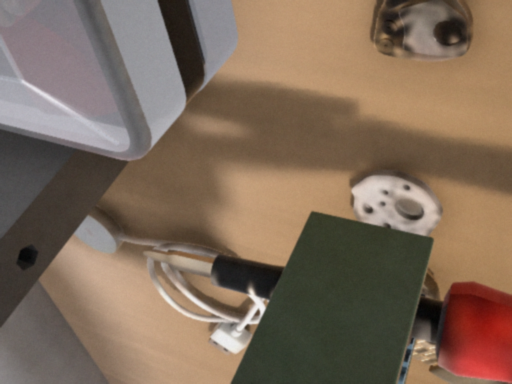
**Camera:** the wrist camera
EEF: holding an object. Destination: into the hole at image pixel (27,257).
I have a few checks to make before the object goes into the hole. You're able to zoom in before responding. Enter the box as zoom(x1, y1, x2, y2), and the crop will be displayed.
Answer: zoom(0, 40, 310, 350)
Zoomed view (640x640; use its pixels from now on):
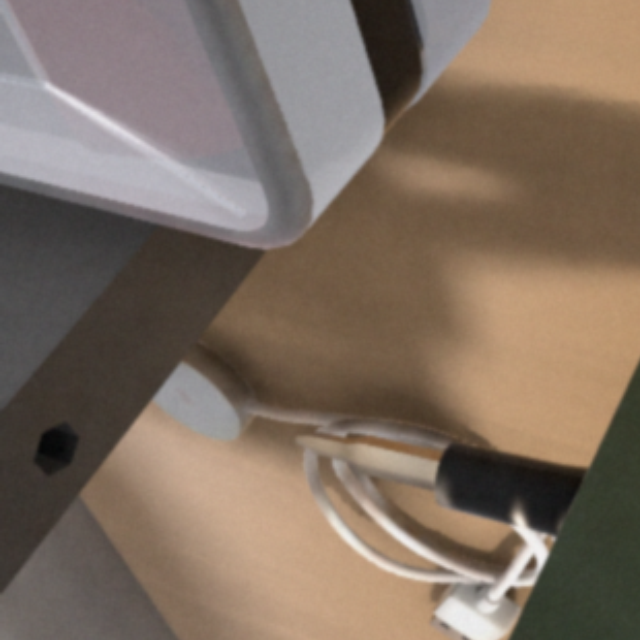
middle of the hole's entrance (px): (56, 448)
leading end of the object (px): (298, 438)
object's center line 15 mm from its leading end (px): (419, 467)
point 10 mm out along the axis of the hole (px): (115, 469)
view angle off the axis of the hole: 44°
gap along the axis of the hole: 34 mm
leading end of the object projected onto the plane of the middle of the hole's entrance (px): (83, 374)
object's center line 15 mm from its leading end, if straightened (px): (410, 471)
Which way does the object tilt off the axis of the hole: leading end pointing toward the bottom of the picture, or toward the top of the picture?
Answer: down
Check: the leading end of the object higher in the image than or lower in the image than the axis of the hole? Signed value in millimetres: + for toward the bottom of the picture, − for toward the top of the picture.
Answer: -9
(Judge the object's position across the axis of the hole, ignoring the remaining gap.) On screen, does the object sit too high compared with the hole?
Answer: Yes
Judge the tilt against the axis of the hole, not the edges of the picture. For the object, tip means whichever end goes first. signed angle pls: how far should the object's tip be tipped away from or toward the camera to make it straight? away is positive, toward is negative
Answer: +6°
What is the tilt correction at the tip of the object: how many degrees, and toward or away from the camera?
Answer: 6° away from the camera
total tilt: 7°
